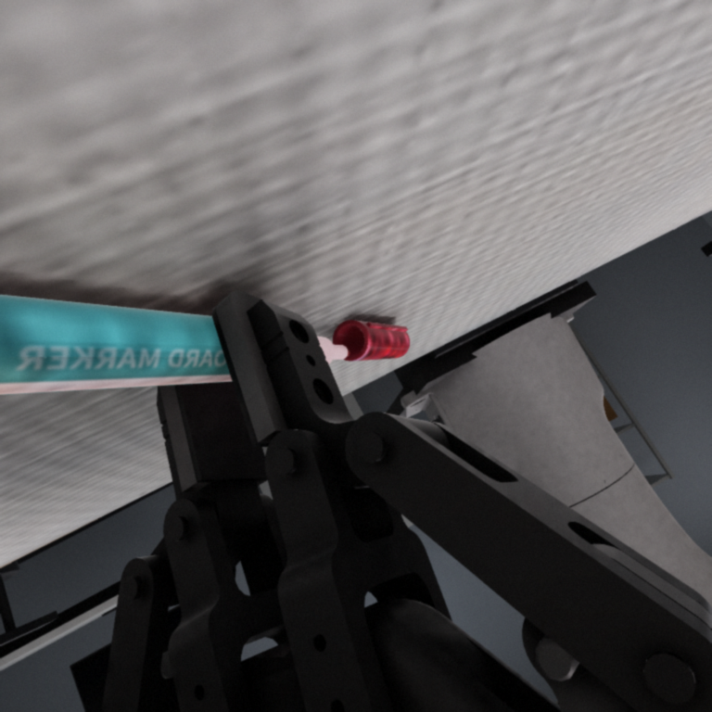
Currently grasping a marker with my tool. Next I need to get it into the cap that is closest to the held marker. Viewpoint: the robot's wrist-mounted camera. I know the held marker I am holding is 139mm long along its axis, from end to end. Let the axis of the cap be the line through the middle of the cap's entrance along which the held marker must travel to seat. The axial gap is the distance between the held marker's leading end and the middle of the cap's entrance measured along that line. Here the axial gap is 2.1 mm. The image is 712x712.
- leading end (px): [347, 352]
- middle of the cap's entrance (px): [350, 340]
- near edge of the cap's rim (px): [364, 340]
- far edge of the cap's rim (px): [336, 340]
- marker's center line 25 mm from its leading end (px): [312, 351]
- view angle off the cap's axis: 27 degrees
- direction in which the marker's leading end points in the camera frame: [0.45, 0.00, 0.89]
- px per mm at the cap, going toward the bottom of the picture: 2.7
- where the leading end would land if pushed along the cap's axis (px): [350, 352]
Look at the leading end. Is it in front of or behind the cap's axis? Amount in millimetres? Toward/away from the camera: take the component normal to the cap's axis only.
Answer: 0.3 mm in front
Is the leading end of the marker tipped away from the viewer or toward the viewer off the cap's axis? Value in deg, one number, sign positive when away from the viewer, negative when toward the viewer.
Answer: 0
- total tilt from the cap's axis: 1 degree
